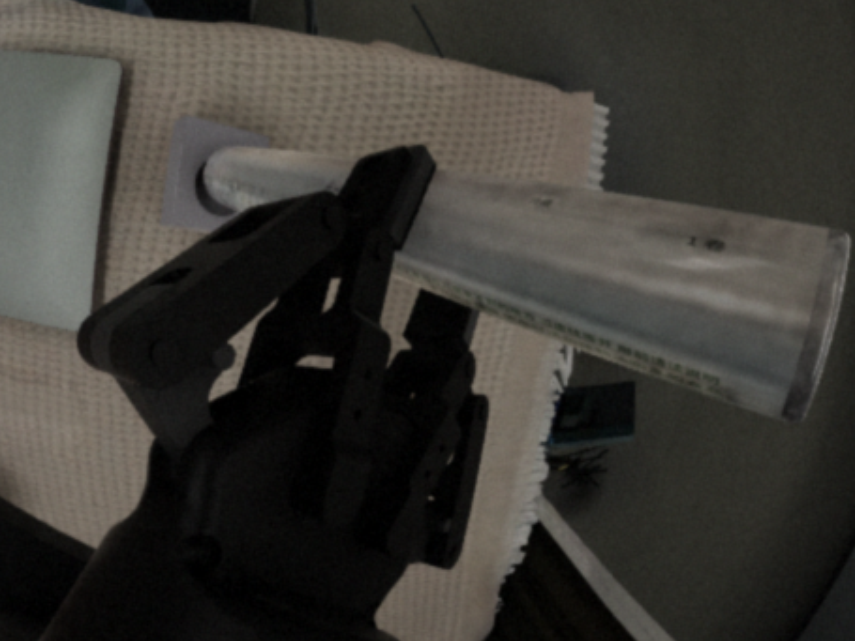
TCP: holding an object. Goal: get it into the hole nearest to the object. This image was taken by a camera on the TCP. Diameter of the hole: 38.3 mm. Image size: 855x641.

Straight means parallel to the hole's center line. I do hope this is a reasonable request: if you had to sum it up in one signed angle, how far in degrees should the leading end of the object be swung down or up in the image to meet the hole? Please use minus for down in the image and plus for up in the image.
-11°

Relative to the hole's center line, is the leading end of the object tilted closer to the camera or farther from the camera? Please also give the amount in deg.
10 deg farther

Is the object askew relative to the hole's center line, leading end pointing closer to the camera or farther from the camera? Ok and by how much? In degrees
10 deg farther

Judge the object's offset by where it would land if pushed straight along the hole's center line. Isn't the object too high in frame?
Yes

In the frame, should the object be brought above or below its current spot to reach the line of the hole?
Below

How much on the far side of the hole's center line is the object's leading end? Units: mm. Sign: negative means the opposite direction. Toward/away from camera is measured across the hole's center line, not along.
+3.6

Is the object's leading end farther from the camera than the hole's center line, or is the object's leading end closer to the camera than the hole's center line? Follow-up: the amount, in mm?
3.6 mm farther
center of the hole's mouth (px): [222, 186]
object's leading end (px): [230, 175]
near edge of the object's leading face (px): [203, 181]
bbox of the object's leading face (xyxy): [202, 146, 257, 204]
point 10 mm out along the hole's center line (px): [229, 184]
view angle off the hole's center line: 27 deg

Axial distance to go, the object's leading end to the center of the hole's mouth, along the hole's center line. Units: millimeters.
Hard to tell at this size: roughly 3 to 36 mm. A closer look would settle it.
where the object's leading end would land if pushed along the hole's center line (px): [224, 177]
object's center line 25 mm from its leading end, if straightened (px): [249, 169]
